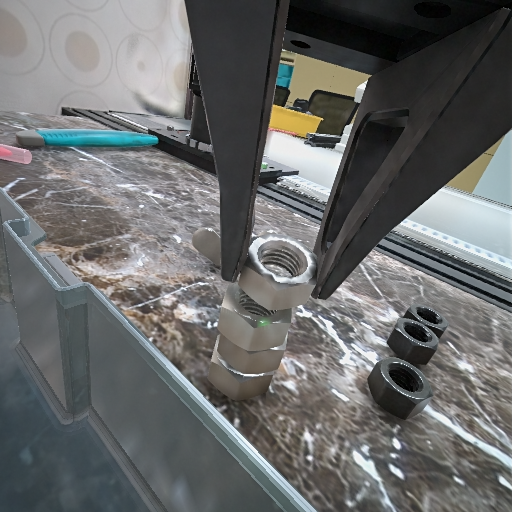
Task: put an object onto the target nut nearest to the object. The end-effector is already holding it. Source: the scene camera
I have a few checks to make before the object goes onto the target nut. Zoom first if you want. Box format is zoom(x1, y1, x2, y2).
zoom(200, 200, 360, 360)
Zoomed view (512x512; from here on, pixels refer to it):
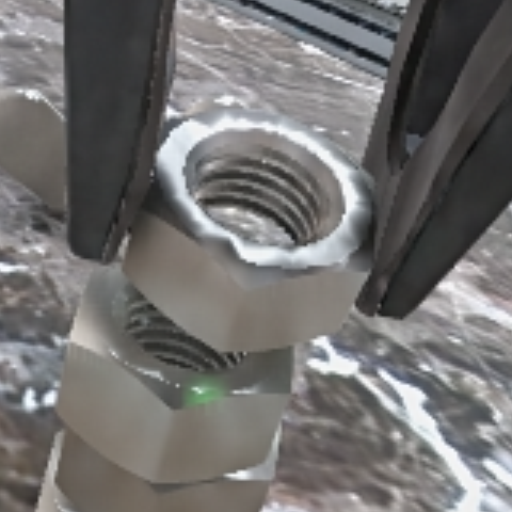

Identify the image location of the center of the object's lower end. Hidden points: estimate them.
(235, 262)

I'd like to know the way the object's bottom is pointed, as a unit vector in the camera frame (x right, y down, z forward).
[-0.21, 0.71, 0.68]

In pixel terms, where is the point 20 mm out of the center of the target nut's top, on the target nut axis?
(234, 158)

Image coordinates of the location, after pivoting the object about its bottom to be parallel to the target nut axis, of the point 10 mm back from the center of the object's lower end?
(259, 184)

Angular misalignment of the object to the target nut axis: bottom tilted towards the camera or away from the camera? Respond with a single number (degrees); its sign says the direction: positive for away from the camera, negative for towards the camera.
15

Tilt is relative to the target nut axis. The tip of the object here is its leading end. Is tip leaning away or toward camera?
away

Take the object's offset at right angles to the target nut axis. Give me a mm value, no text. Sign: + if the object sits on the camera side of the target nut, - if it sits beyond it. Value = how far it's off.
-4.6

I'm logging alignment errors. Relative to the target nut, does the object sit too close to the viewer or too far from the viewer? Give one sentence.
It sits too far from the viewer.

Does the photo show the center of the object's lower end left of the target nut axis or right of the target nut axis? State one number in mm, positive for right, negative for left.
3.1

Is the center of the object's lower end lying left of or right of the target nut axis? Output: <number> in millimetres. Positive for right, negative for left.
3.1
